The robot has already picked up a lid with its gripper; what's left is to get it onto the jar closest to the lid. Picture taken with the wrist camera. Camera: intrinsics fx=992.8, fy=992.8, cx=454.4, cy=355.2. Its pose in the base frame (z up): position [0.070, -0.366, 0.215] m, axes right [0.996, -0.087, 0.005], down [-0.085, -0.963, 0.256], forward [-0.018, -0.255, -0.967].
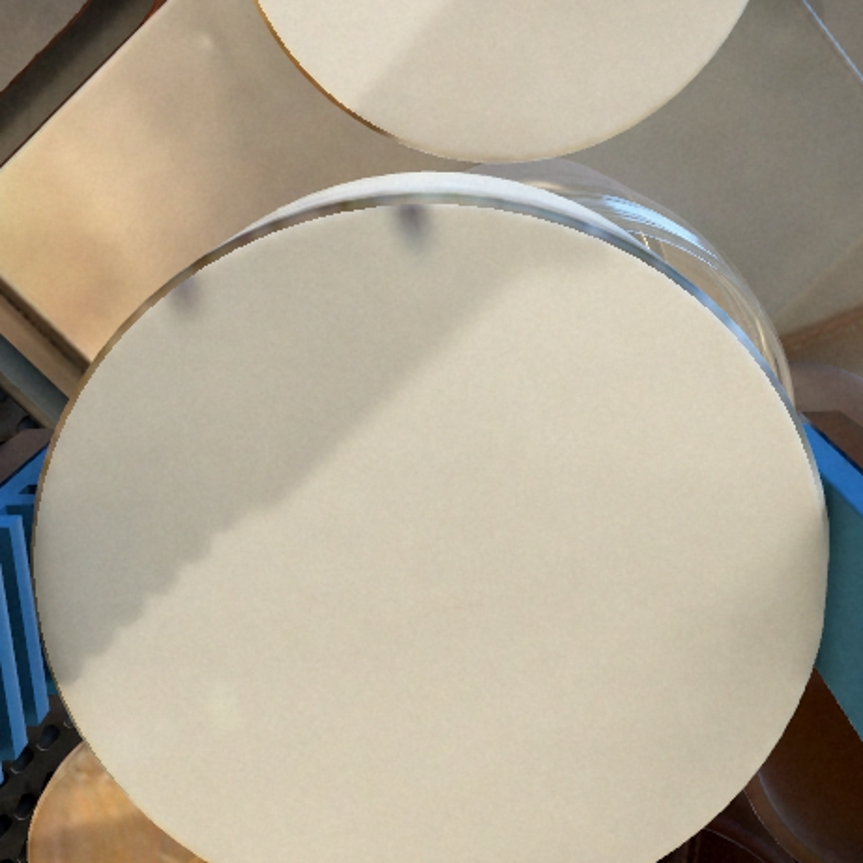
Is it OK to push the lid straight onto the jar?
No. Shift the lid 16.7 mm right and 9.3 mm to the far side. Then guide it straight on.
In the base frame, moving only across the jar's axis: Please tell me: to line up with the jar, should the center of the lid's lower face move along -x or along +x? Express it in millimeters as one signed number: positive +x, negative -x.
17.6
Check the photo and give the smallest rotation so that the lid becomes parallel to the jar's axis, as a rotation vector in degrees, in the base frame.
[0, 0, 0]
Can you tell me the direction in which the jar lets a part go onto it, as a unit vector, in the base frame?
[0.00, 0.00, -1.00]
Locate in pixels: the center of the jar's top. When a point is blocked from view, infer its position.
[580, 442]
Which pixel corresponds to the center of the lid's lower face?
[435, 494]
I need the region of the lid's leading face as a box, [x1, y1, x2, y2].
[115, 173, 754, 767]
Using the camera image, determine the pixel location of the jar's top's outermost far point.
[612, 634]
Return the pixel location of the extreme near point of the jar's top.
[545, 228]
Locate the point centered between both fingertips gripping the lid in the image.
[433, 511]
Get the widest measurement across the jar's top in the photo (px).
436
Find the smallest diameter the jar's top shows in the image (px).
403
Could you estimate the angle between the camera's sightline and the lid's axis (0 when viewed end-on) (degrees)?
23
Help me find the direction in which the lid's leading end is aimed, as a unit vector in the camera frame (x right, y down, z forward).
[0.00, -0.25, 0.97]
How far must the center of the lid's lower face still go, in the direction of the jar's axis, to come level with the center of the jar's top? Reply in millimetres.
31.4 mm
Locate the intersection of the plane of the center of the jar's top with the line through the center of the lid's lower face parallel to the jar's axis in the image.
[438, 397]
